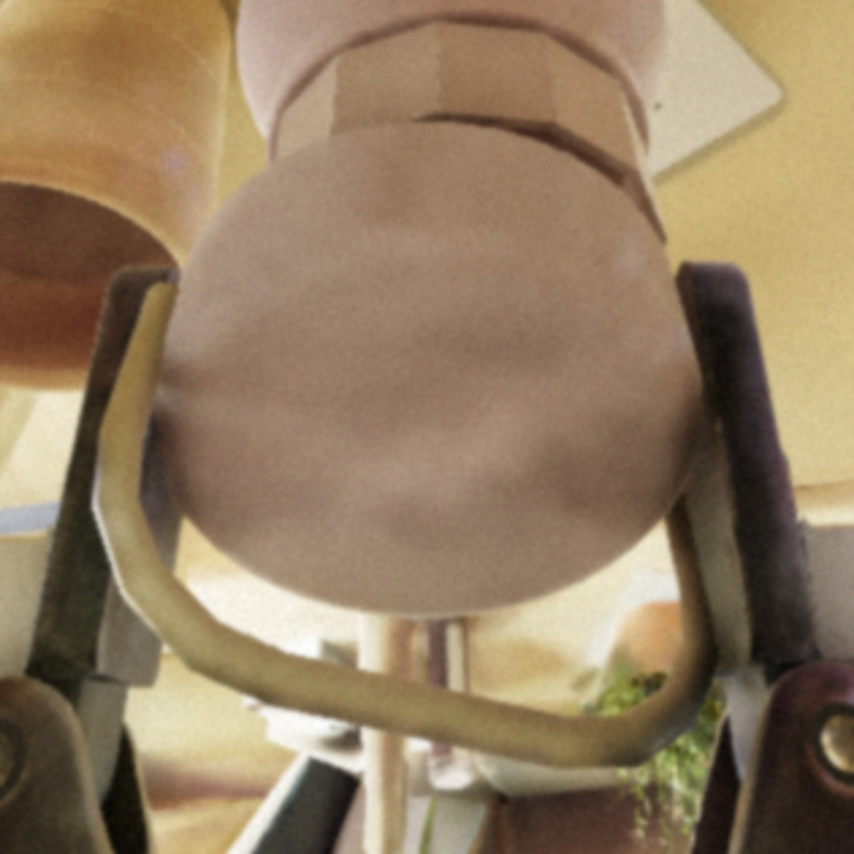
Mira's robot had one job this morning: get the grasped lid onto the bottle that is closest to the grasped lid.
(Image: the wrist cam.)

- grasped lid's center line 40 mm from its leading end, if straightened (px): (433, 698)
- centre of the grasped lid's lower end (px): (428, 322)
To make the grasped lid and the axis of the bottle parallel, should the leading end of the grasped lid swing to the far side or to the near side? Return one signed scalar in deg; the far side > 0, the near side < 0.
-9
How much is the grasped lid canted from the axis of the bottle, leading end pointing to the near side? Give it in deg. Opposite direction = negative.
-9
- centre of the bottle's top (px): (463, 260)
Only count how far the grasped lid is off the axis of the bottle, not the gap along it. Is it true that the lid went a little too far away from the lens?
No
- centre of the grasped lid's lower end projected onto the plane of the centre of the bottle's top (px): (427, 247)
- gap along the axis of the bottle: 11.5 mm
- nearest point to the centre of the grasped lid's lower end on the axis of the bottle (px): (466, 335)
